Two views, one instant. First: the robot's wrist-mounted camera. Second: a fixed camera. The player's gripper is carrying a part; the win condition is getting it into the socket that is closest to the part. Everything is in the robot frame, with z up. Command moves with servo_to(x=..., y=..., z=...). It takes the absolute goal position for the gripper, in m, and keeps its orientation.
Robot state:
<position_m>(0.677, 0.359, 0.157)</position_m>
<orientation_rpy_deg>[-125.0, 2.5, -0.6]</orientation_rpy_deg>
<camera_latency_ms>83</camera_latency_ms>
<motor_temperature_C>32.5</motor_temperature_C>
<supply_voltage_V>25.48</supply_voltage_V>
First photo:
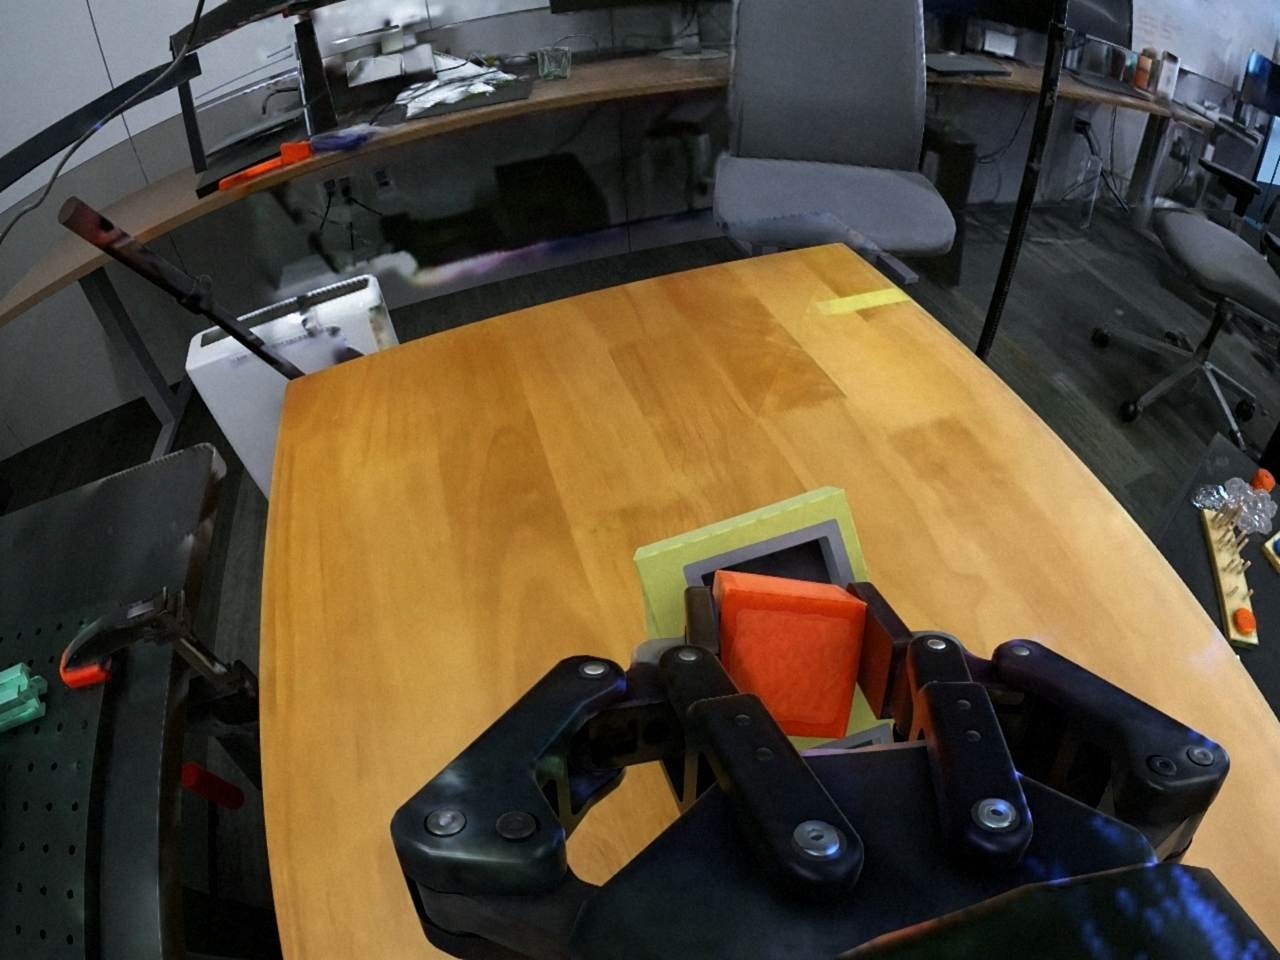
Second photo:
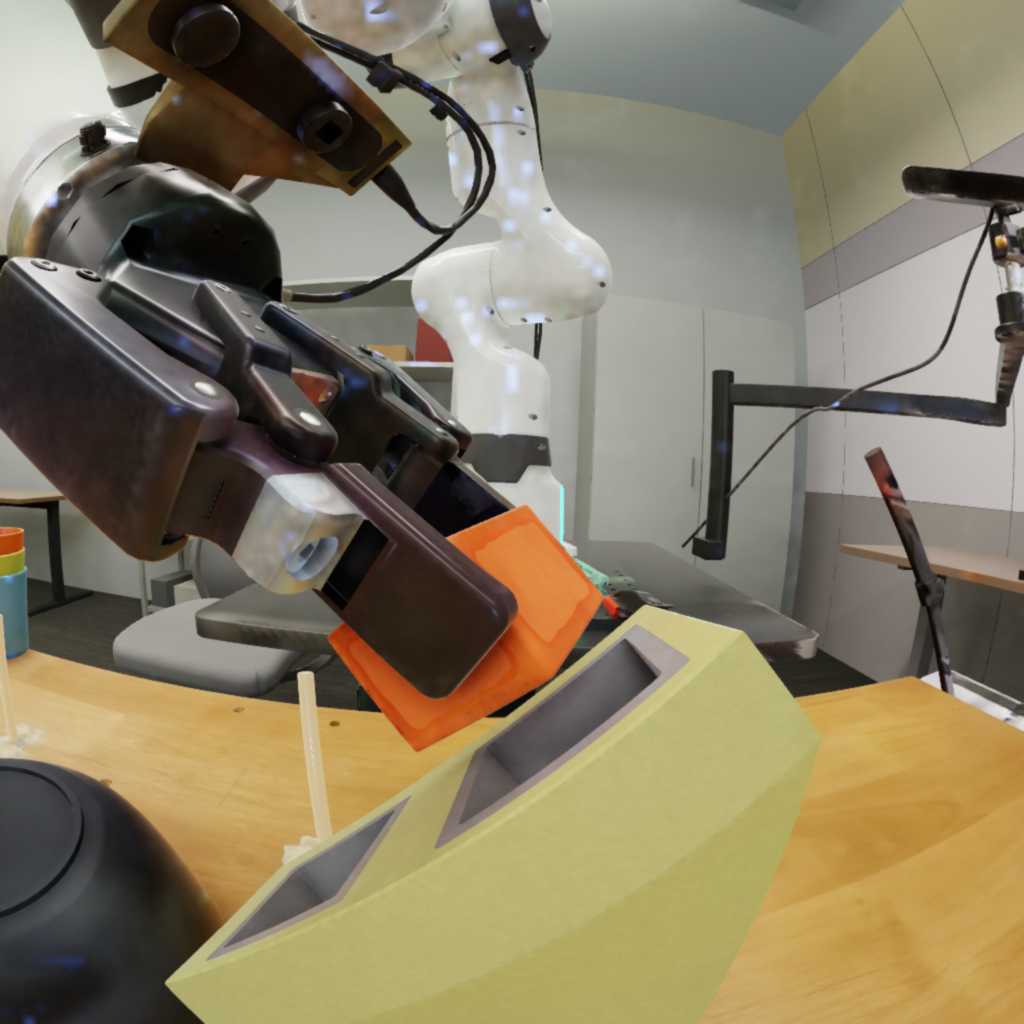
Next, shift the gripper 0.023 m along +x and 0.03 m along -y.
servo_to(x=0.700, y=0.329, z=0.157)
